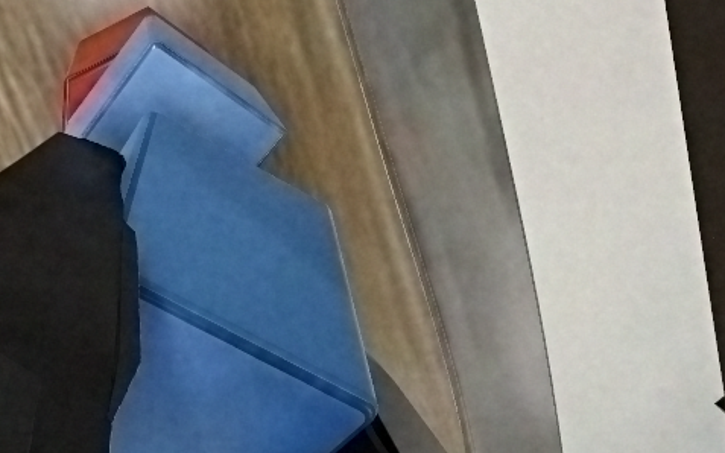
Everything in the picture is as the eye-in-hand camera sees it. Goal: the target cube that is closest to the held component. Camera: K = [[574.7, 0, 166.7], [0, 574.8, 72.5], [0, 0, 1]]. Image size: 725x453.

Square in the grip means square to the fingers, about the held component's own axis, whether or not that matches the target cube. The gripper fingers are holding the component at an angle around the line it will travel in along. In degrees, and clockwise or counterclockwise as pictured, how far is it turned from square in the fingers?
8 degrees, counterclockwise

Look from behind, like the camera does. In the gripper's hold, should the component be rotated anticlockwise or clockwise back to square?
It should be rotated clockwise by 8 degrees.

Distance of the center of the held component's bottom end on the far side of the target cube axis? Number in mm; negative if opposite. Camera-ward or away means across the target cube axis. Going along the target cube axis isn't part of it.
5.8

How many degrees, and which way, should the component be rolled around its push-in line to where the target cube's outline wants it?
7° clockwise.

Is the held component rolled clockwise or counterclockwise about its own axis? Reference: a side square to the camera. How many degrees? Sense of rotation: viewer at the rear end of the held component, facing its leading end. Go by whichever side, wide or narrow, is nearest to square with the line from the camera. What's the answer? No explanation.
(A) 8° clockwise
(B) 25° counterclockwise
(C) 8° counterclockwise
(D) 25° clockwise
D

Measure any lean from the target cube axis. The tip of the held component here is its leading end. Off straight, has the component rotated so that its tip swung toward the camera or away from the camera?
Toward the camera

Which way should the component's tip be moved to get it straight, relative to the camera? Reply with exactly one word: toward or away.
away
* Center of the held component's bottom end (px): (189, 234)
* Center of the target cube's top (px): (169, 156)
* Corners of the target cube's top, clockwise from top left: (154, 35), (290, 133), (182, 265), (46, 179)
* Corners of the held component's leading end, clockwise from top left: (148, 106), (337, 210), (223, 340), (55, 255)
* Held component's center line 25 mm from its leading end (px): (170, 391)
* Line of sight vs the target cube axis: 23°
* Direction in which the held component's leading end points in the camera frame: [0.11, -0.39, 0.91]
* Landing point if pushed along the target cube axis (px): (179, 186)
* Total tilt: 14°
